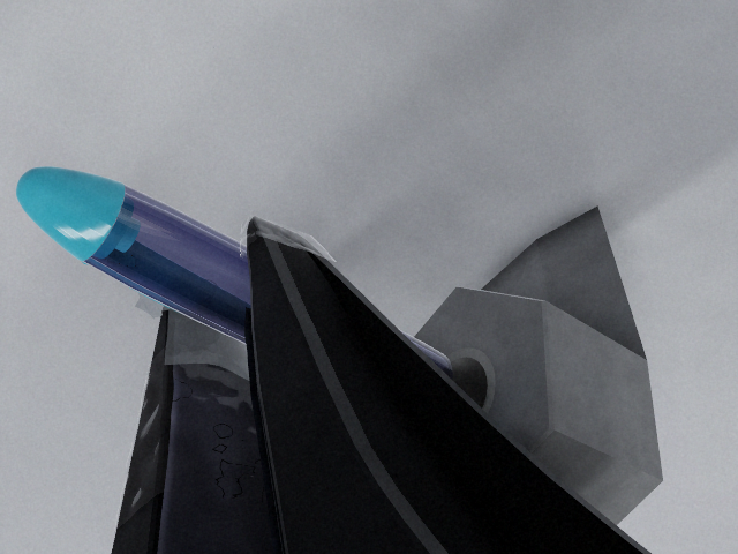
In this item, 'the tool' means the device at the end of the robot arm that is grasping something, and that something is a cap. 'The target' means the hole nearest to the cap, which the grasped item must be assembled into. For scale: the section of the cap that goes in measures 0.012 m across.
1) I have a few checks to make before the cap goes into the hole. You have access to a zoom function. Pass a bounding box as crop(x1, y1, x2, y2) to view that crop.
crop(370, 300, 530, 460)
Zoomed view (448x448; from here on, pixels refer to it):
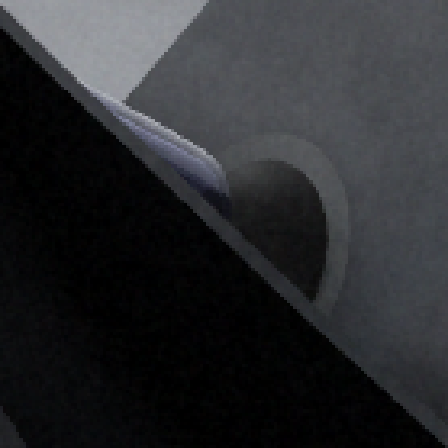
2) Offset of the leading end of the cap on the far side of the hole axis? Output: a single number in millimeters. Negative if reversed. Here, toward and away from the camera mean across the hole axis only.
3.8
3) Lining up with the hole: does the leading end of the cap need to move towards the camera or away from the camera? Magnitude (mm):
3.8 mm towards
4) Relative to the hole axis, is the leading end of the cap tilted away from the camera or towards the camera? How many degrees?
0°
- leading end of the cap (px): [153, 243]
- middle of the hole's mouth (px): [241, 268]
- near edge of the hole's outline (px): [313, 301]
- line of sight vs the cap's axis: 51°
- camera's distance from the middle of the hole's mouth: 13.4 cm
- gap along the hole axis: 3.3 mm
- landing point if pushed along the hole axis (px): [195, 262]
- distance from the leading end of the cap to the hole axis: 3.9 mm
